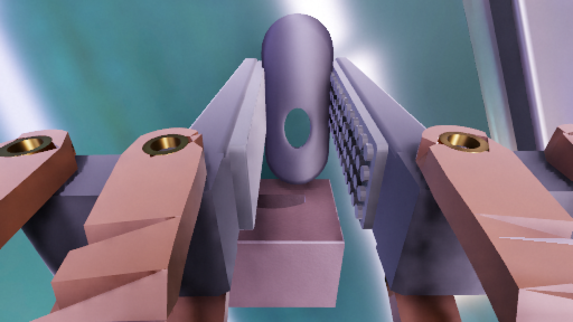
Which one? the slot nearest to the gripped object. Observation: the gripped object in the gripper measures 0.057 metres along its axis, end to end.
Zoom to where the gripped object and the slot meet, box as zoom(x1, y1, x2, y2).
zoom(130, 0, 450, 320)
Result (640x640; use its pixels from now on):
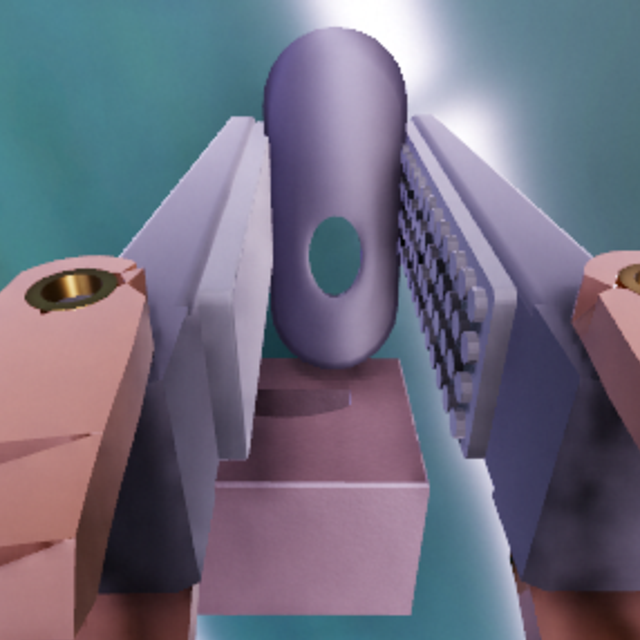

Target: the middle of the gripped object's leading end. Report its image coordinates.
[334, 365]

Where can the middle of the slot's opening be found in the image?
[284, 403]

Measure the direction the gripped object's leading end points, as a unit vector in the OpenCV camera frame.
[0.01, 0.94, 0.34]

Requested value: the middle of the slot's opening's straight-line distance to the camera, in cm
10.9 cm

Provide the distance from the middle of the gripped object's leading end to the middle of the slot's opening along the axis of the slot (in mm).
6

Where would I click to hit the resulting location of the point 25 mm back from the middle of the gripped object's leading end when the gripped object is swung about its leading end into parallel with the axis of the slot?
[338, 240]

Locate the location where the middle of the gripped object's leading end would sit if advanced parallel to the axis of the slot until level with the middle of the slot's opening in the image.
[333, 388]

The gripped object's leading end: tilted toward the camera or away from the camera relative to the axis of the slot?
Toward

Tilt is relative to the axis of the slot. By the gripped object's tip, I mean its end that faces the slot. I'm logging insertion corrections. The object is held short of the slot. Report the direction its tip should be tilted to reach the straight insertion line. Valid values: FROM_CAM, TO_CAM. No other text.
FROM_CAM

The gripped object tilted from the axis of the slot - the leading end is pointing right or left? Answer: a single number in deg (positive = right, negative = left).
1.2

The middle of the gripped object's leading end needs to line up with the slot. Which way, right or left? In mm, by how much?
9 mm left

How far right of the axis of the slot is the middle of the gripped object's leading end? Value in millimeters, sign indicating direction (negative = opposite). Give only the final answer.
9

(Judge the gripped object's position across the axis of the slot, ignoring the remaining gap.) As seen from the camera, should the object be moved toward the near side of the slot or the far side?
near

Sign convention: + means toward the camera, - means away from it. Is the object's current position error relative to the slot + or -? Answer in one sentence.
The error is -.
